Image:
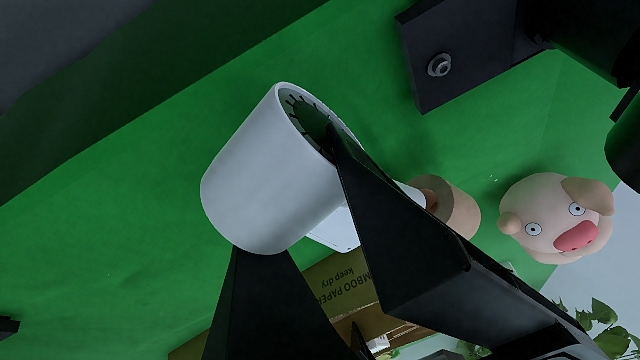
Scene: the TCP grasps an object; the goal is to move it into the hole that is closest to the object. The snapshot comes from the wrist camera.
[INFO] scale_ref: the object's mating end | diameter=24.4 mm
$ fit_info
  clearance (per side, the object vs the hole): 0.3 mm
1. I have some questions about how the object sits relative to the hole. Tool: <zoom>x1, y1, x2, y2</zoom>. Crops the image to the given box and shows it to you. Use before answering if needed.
<zoom>370, 160, 470, 260</zoom>
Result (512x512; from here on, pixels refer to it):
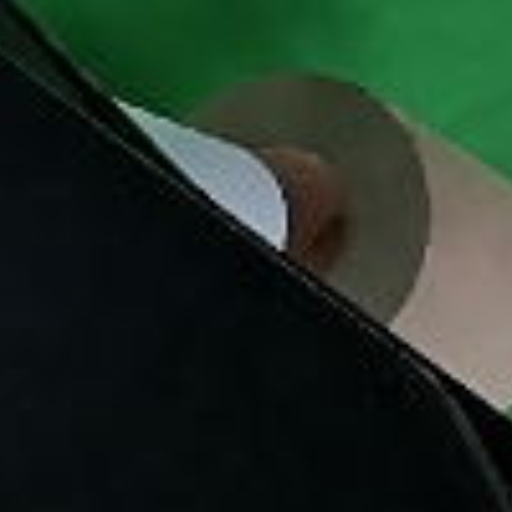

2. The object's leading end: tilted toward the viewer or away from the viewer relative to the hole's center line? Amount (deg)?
9° away

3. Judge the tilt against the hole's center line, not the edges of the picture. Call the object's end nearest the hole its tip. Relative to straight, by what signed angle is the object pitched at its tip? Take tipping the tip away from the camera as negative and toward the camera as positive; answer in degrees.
-9°

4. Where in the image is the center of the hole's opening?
(270, 225)

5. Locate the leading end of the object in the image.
(208, 225)

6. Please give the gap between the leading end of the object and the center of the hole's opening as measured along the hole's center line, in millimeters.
15.8

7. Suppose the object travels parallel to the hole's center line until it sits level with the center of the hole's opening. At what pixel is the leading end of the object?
(261, 248)

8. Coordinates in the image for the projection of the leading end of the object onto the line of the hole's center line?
(218, 201)

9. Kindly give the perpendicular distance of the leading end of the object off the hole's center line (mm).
3.9
